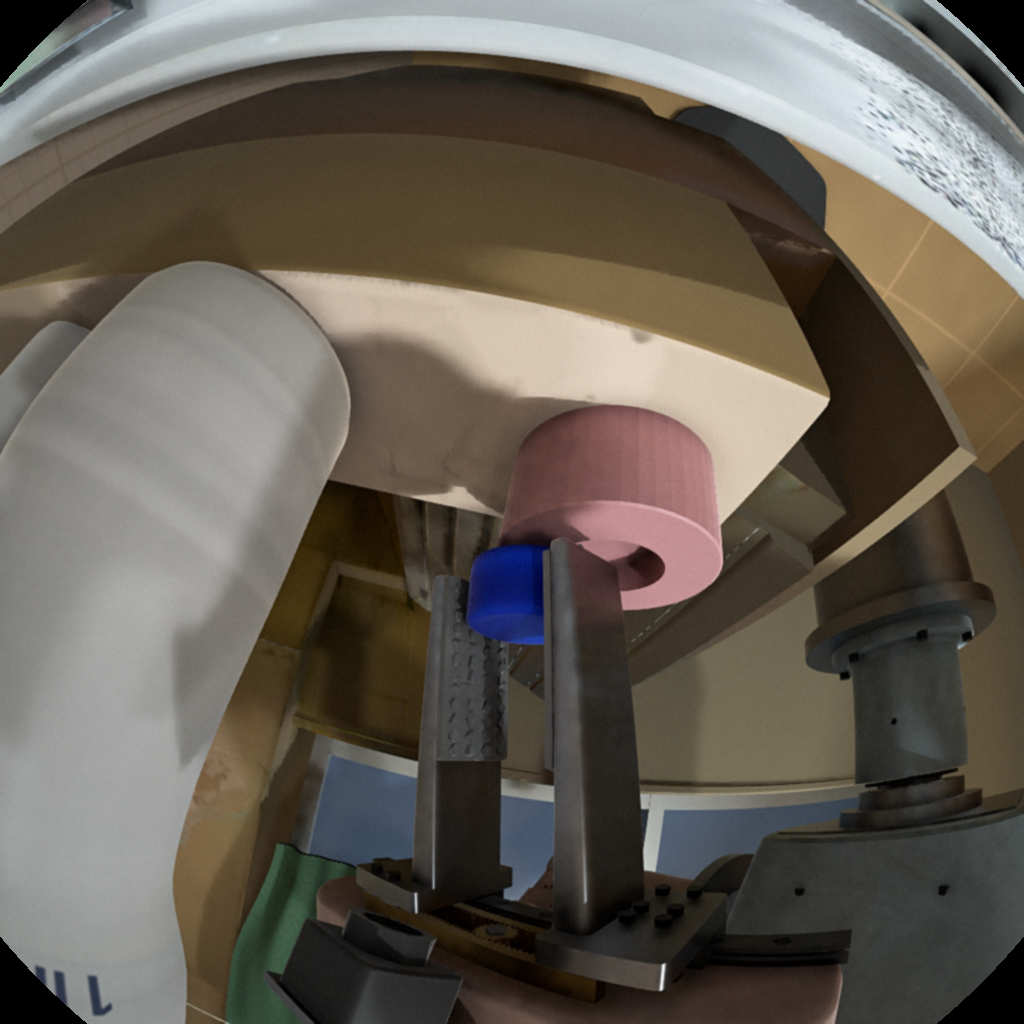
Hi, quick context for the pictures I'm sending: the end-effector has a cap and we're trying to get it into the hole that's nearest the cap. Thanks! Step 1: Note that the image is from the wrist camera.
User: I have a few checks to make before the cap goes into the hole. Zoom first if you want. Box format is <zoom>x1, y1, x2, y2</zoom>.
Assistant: <zoom>310, 370, 770, 830</zoom>
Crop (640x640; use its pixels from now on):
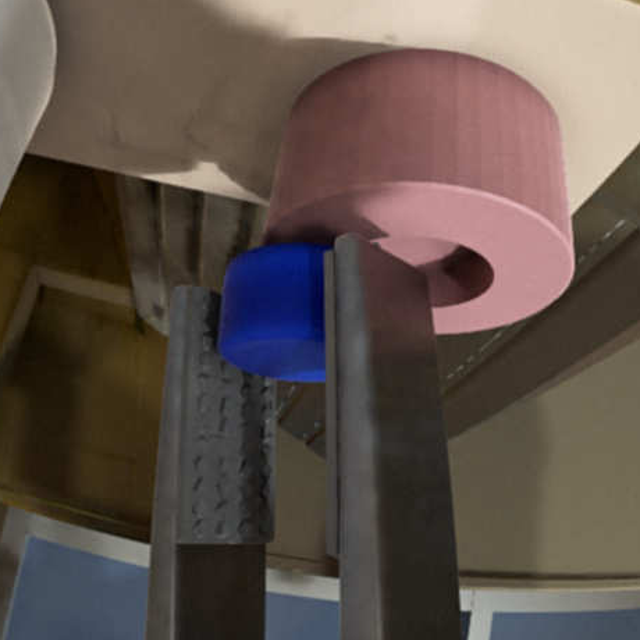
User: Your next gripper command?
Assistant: Tilt the cap's rear end 6 deg left, pivoting on its leading end. Shift the cap 22.2 mm right and 3.5 mm to the far side. Then slide it straight in.
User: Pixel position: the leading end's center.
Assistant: x=304, y=279
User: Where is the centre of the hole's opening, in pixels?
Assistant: x=416, y=275
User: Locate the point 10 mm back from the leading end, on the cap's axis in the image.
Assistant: x=301, y=327
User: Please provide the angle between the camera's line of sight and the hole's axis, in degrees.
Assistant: 63
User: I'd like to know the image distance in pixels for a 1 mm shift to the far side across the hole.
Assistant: 2.3
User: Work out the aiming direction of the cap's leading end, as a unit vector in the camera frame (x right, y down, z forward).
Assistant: [0.07, -0.85, 0.52]
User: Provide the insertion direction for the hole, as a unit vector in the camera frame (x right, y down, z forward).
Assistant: [0.17, -0.83, 0.53]
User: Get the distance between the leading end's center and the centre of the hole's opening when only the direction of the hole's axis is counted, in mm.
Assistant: 5.5
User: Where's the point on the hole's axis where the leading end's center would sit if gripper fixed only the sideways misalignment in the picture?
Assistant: x=414, y=300
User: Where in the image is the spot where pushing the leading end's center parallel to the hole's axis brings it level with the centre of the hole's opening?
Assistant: x=308, y=255
